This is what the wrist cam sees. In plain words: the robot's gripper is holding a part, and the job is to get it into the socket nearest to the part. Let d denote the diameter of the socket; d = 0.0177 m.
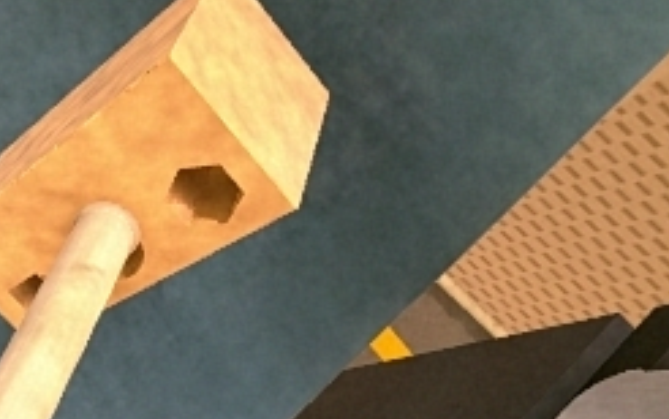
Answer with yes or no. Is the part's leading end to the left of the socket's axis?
Yes
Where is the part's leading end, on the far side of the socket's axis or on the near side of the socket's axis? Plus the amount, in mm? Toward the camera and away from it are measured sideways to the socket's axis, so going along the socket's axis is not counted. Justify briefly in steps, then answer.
Leading end at (105, 231), socket at (109, 252)
Gap along the axis ≈ 1.8 mm
Pushed straight in, it lands at (107, 227)
Its miss has a component of 22.3 px to the near side
Scale that way ≈ 3.22 px/mm
Offset = 22.3 / 3.22 = 6.9 mm
=> 6.9 mm to the near side
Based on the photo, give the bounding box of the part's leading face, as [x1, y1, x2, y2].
[72, 201, 139, 259]
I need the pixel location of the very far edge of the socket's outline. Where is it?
(97, 276)
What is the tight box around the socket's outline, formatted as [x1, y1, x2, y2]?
[76, 223, 144, 280]
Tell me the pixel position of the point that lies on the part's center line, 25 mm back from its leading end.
(73, 292)
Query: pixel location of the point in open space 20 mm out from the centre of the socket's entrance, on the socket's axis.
(85, 300)
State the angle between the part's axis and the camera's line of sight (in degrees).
38
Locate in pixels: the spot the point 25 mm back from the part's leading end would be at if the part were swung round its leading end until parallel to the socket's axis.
(73, 292)
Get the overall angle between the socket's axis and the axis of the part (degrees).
0
